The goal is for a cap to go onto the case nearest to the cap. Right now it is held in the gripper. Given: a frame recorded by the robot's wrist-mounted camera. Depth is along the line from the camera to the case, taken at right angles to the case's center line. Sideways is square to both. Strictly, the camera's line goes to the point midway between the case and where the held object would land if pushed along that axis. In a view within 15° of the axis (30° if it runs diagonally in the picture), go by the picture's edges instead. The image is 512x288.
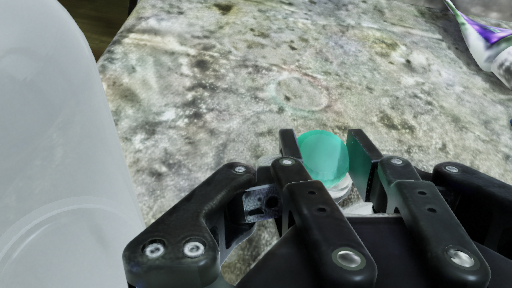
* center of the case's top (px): (329, 170)
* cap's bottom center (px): (317, 161)
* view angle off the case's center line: 39°
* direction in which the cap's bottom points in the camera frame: [-0.04, 0.48, 0.88]
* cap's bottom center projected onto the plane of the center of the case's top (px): (314, 168)

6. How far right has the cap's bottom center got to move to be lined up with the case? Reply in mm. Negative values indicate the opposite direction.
+8

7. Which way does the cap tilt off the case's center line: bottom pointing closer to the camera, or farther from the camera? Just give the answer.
farther

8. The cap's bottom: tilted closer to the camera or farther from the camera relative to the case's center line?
farther
